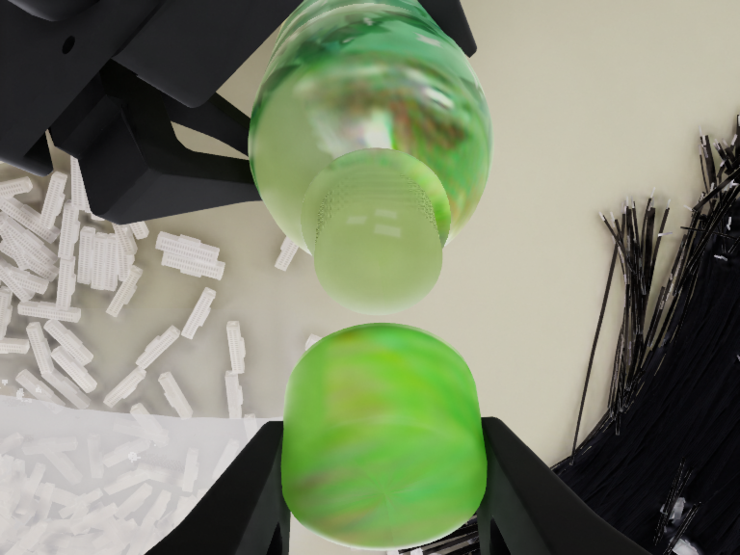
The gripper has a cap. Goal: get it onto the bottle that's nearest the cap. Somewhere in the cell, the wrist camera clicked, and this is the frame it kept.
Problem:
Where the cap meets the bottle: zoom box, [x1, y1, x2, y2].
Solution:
[110, 60, 570, 520]
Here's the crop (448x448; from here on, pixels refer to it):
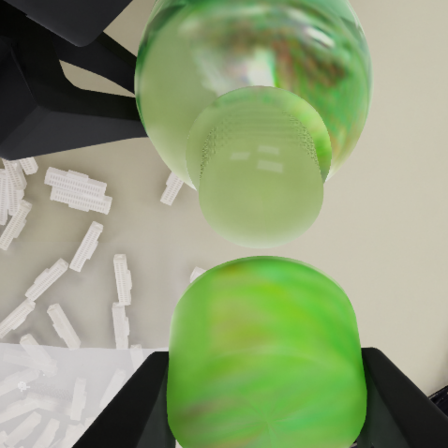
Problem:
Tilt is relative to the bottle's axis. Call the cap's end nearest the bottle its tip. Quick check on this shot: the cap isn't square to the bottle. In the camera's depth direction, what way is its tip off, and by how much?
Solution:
Toward the camera, 7.0°
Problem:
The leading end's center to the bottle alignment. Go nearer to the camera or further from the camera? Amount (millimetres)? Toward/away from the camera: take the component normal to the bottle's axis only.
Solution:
8.0 mm nearer
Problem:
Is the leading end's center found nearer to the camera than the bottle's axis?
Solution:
no
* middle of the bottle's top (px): (261, 195)
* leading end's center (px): (263, 324)
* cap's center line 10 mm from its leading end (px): (265, 371)
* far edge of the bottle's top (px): (263, 249)
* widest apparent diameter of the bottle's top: 125 px
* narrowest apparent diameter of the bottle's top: 110 px
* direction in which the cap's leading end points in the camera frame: [-0.02, -0.59, 0.80]
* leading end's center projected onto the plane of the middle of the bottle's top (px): (259, 231)
